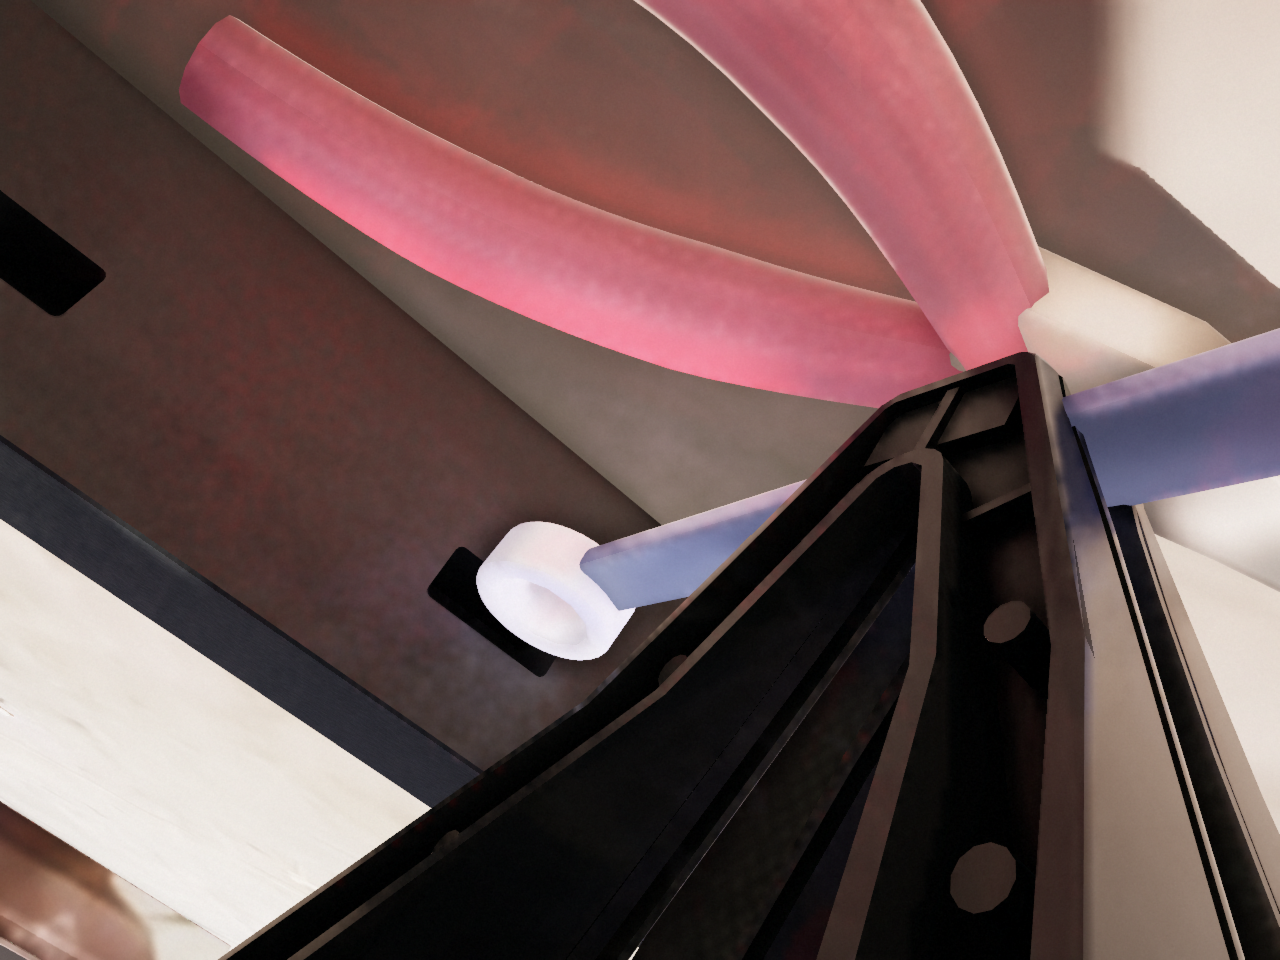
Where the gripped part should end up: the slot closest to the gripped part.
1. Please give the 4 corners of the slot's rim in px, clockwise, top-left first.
(458, 542), (572, 629), (543, 681), (425, 593)

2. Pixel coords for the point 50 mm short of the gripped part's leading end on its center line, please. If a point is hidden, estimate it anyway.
(826, 522)

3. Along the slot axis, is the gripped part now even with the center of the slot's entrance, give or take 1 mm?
no

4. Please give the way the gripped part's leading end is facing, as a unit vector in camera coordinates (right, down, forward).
[-0.62, 0.23, 0.75]

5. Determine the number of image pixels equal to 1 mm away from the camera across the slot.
7.3

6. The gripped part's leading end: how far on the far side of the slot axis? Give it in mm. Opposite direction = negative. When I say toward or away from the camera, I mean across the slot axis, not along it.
0.1

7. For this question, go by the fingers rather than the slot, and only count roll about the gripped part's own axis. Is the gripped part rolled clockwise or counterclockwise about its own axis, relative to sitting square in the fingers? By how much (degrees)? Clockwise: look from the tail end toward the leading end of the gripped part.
clockwise, 1.3°

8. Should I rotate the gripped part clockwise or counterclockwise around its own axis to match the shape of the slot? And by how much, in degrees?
counterclockwise, 2.2°

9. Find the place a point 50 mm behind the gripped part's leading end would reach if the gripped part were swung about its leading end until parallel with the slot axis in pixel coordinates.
(783, 497)

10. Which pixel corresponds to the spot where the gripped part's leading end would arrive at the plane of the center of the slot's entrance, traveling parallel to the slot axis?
(501, 609)

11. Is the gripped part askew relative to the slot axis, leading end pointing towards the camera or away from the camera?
towards

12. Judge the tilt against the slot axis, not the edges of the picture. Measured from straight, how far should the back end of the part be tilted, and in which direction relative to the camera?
4.4°, toward the camera

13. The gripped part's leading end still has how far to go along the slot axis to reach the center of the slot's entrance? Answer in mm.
3.8 mm

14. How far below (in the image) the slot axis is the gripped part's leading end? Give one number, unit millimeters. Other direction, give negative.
-0.3

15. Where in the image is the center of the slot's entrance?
(501, 612)

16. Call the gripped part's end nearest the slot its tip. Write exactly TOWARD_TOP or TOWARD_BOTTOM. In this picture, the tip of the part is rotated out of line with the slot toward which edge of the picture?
TOWARD_TOP

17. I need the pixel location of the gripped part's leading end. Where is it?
(515, 604)

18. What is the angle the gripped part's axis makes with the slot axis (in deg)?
5.8°
